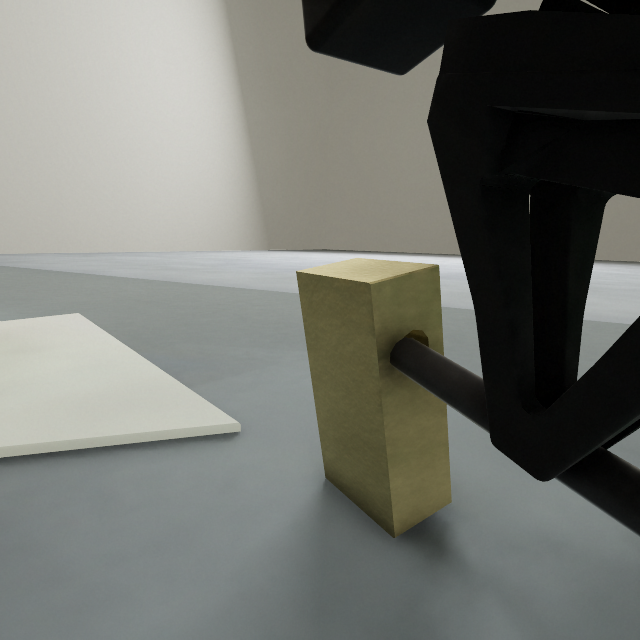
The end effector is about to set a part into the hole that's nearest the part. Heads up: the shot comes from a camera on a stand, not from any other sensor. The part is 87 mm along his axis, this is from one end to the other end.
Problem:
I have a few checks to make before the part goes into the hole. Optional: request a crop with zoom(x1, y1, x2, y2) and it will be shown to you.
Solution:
zoom(350, 280, 520, 450)
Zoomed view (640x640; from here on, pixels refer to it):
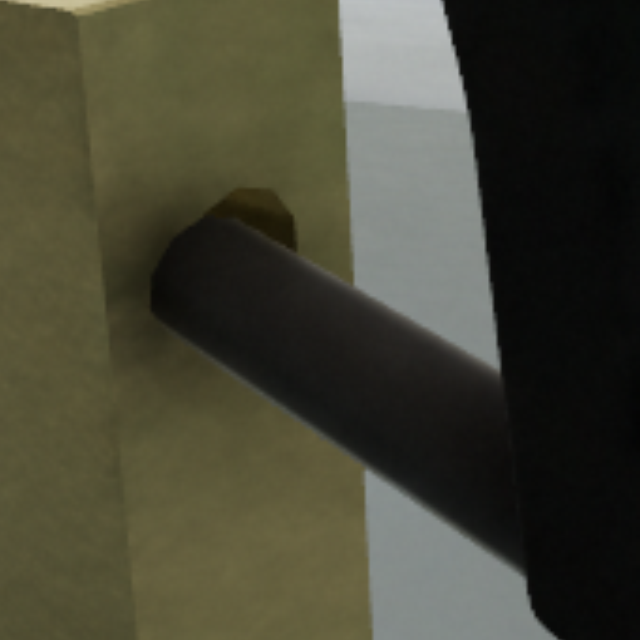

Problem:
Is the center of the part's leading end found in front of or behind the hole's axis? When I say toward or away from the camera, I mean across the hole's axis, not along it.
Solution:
in front

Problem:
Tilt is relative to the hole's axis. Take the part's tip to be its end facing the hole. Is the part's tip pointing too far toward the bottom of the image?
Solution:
No

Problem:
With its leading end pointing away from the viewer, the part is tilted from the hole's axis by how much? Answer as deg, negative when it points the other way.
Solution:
-5

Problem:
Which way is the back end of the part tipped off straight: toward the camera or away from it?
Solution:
The back end is tipped away from the camera.

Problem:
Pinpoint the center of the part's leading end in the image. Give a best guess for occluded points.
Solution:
[200, 274]

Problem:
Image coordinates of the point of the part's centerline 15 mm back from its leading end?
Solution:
[329, 356]

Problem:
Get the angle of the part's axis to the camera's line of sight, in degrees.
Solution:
50

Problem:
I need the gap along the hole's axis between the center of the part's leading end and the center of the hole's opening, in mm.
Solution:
1.4

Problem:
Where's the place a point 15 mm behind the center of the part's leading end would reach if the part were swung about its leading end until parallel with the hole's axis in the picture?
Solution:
[333, 320]

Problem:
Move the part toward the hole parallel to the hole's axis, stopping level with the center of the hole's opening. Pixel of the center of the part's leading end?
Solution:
[189, 271]

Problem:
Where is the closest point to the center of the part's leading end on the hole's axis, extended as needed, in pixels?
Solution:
[254, 263]
